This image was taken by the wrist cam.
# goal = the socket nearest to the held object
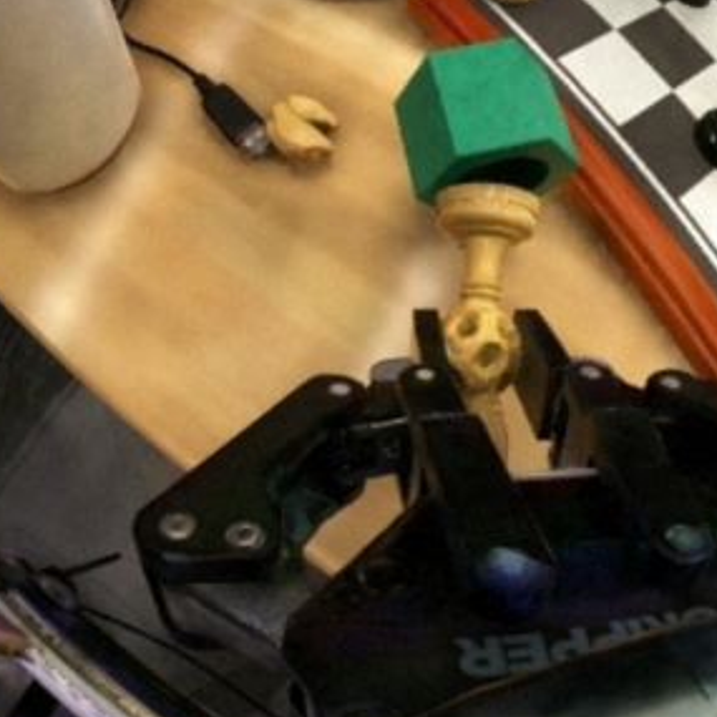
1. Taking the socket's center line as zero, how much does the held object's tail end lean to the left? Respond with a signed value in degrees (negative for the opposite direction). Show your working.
Leading end at (487, 201)
50 mm back along its center line: (476, 370)
If it were straight, that would be at (528, 365)
The difference has a component of 52.2 px to the left
At about 3.56 px/mm, that's 52.2 / 3.56 = 14.7 mm
Its tail end leans asin(14.7 / 50) = 17° that way, so its leading end points to the right
=> 17
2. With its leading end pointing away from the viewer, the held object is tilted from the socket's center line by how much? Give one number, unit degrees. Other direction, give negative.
-1
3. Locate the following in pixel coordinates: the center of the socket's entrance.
(500, 182)
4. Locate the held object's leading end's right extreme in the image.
(539, 202)
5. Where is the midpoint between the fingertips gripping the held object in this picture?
(471, 336)
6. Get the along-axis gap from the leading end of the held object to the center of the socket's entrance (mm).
5.1 mm
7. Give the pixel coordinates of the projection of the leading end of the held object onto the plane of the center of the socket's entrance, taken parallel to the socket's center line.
(483, 186)
